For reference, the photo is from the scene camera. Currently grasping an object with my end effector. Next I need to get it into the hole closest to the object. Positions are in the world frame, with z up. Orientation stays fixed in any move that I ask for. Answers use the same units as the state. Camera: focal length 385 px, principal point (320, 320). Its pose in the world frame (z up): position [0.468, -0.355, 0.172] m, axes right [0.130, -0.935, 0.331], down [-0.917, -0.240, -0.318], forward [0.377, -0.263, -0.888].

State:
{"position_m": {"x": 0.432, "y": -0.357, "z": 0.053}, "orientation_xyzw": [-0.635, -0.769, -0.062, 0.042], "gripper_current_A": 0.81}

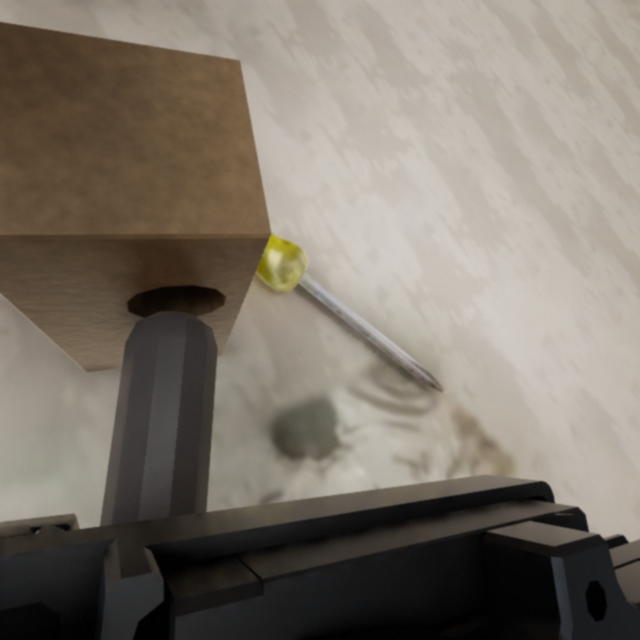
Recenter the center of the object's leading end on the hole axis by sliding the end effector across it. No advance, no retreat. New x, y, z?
{"x": 0.432, "y": -0.358, "z": 0.060}
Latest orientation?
[-0.635, -0.769, -0.062, 0.042]
